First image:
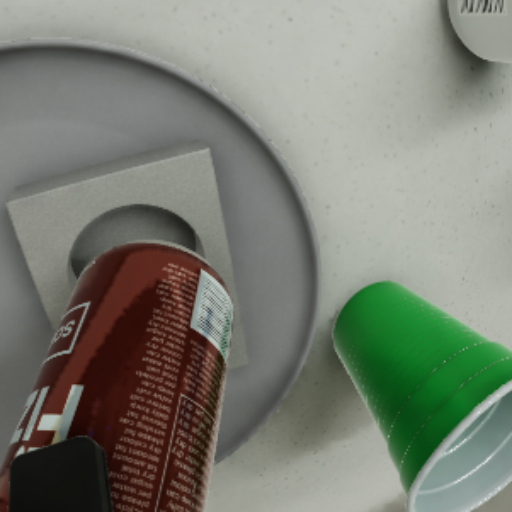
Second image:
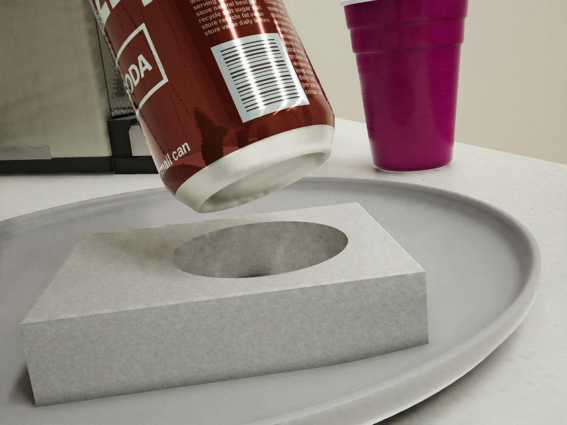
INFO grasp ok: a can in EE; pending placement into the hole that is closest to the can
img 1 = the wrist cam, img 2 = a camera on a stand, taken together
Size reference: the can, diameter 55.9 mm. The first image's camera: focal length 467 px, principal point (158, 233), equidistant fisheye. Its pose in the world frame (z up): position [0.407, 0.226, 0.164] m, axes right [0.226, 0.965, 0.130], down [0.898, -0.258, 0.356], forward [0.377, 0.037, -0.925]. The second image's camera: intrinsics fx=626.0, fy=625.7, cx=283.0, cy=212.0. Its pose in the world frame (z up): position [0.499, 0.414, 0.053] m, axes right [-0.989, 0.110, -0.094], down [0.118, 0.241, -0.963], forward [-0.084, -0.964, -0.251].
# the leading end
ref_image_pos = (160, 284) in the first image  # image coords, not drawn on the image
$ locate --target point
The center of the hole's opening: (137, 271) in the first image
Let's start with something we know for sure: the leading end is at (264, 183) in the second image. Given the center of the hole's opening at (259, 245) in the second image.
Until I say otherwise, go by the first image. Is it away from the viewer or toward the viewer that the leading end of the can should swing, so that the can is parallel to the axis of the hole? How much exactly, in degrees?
Away, 18 degrees
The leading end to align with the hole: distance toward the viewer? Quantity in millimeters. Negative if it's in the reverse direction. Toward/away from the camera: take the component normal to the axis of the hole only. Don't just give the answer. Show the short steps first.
The first image: leading end at (160, 284), hole at (137, 271)
The second image: leading end at (264, 183), hole at (259, 245)
Let g be the gap along the axis, d the offset away from the first image's camera, and s the offset to the right in the first image
s ≈ 7.4 mm
In the first image it looks 6.4 mm out along the axis: 0.44 g + 0.9 d - 0.04 s = 6.4
In the second image it looks 18.6 mm out along the axis: 0.95 g - 0.01 d - 0.3 s = 18.6
Solving: g = 21.9 mm, d = -3.3 mm
Answer: -3.3
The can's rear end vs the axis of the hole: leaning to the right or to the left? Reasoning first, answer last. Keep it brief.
Leading end at (160, 284)
50 mm back along its center line: (126, 405)
If it were straight, that would be at (185, 367)
The difference has a component of 68.0 px to the left
At about 3.51 px/mm, that's 68.0 / 3.51 = 19.4 mm
Its rear end leans asin(19.4 / 50) = 23° that way, so its leading end points to the right
Answer: Left
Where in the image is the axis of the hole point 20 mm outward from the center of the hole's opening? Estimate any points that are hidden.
(142, 294)
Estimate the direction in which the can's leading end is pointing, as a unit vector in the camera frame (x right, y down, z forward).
[0.20, -0.66, 0.73]
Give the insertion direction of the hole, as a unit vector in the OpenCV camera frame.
[-0.13, -0.36, 0.93]
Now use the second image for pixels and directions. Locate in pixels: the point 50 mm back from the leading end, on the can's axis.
(201, 40)
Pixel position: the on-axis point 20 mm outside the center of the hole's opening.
(252, 185)
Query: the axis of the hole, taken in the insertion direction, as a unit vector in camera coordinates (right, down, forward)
[0.09, 0.96, 0.25]
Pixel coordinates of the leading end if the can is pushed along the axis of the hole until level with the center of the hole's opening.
(271, 251)
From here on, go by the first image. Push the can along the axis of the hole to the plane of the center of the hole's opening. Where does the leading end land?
(153, 259)
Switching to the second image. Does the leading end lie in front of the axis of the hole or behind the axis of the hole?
In front
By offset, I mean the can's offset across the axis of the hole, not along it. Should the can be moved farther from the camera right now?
Yes
